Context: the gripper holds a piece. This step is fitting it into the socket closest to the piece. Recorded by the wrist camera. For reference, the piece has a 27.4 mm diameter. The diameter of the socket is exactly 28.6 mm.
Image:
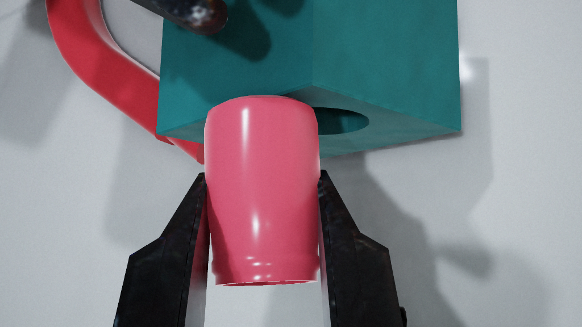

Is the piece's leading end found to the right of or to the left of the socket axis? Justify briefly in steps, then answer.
Leading end at (260, 108), socket at (316, 122)
Gap along the axis ≈ 1.7 mm
Pushed straight in, it lands at (260, 102)
Its miss has a component of 56.0 px to the left
Scale that way ≈ 3.87 px/mm
Offset = 56.0 / 3.87 = 14.5 mm
Answer: left

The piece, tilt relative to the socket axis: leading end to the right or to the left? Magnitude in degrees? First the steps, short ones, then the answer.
Leading end at (260, 108)
30 mm back along its center line: (264, 231)
If it were straight, that would be at (257, 231)
The difference has a component of 8.0 px to the right
At about 4.27 px/mm, that's 8.0 / 4.27 = 1.9 mm
Its tail end leans asin(1.9 / 30) = 4° that way, so its leading end points to the left
Answer: left, 4°

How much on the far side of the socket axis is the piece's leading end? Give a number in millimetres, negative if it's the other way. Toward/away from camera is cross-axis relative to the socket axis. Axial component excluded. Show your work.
Leading end at (260, 108), socket at (316, 122)
Gap along the axis ≈ 1.7 mm
Pushed straight in, it lands at (260, 102)
Its miss has a component of 18.7 px nearer to the camera
Scale that way ≈ 1.07 px/mm
Offset = 18.7 / 1.07 = 17.5 mm
Answer: -17.5

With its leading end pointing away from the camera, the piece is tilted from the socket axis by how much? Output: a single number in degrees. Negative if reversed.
1

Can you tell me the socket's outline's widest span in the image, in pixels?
106 px

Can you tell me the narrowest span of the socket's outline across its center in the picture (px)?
28 px

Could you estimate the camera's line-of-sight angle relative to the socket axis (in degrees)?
75°

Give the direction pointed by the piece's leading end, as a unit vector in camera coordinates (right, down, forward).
[-0.04, -0.97, 0.22]

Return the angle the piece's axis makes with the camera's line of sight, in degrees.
72°

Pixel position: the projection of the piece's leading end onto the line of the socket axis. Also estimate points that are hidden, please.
(316, 128)
